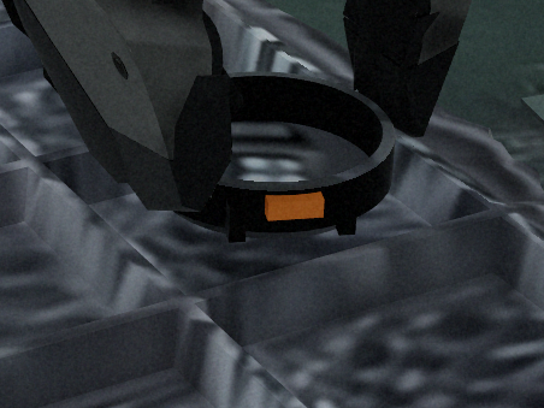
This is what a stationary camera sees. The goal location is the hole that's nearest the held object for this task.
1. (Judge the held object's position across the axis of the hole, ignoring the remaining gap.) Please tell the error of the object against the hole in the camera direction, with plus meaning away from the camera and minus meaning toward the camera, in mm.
-6.7 mm
